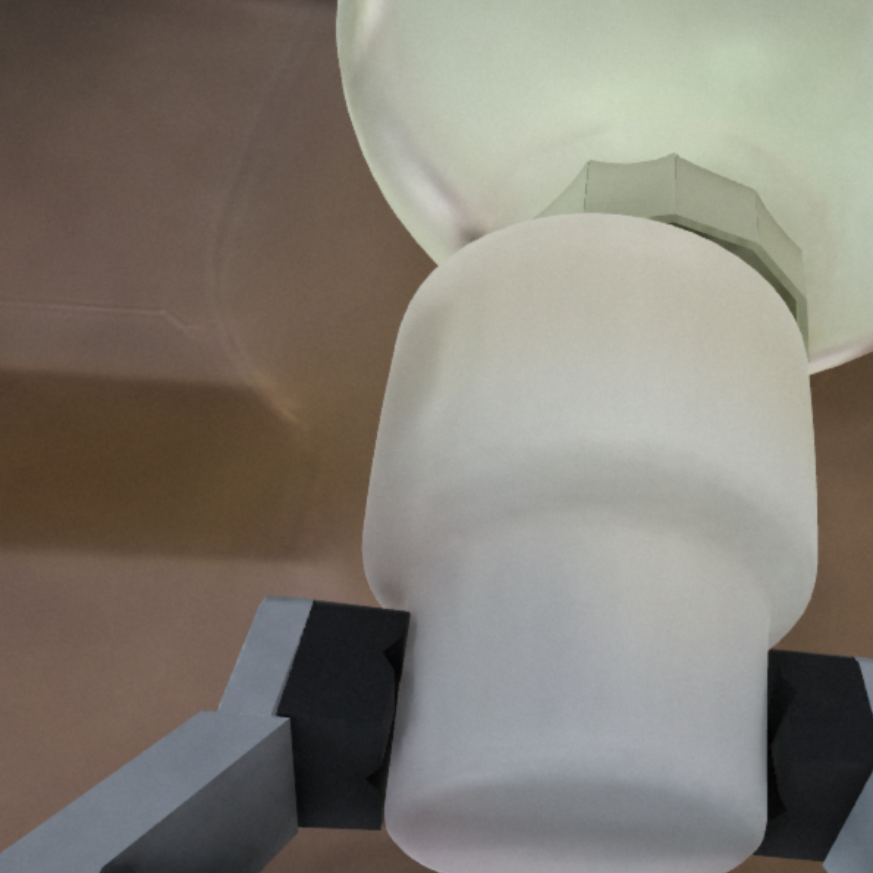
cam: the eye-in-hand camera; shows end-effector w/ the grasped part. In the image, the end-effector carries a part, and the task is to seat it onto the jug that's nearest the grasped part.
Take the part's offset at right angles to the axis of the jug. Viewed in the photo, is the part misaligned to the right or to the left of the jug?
Left
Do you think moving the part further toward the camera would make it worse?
Yes
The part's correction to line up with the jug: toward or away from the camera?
Away
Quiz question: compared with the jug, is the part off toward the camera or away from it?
Toward it
